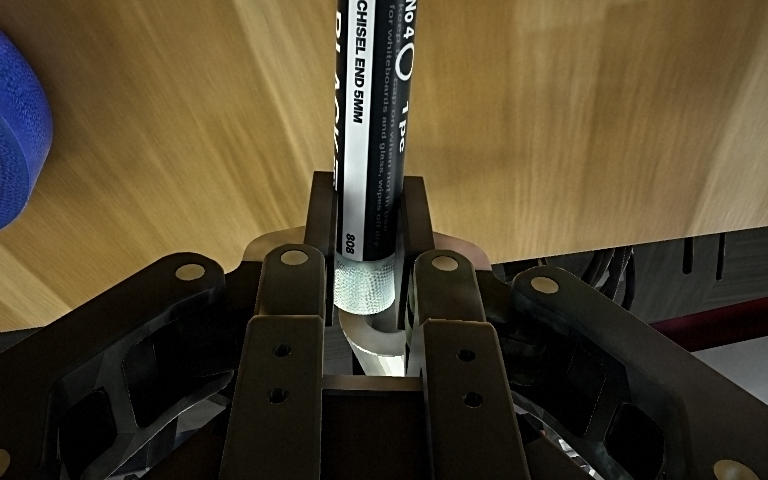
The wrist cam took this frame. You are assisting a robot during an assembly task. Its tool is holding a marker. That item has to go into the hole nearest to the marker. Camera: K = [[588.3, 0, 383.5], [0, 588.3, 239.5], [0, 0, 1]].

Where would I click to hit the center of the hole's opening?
[393, 303]
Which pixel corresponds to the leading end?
[362, 294]
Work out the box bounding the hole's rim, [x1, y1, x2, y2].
[360, 275, 427, 333]
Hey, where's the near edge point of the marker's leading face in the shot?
[373, 314]
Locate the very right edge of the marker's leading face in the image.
[393, 291]
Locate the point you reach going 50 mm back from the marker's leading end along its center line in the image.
[371, 124]
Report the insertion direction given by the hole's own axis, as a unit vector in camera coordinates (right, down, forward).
[0.20, 0.60, 0.78]
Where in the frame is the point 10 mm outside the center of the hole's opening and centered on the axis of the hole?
[387, 285]
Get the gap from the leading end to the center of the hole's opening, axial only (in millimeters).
11.6 mm
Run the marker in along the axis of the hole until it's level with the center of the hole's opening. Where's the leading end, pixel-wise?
[371, 315]
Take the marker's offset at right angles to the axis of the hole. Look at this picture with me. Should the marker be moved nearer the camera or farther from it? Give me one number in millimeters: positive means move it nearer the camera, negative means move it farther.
-1.0 mm
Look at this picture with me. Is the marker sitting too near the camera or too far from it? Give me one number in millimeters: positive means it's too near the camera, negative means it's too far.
+1.0 mm
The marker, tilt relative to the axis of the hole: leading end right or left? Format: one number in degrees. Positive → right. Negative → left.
-20
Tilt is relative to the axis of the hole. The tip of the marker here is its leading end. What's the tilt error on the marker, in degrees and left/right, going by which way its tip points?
20° left
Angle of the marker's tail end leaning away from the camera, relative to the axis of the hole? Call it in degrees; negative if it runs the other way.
16
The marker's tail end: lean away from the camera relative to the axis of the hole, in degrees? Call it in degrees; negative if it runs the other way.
16
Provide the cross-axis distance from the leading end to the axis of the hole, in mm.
7.4 mm
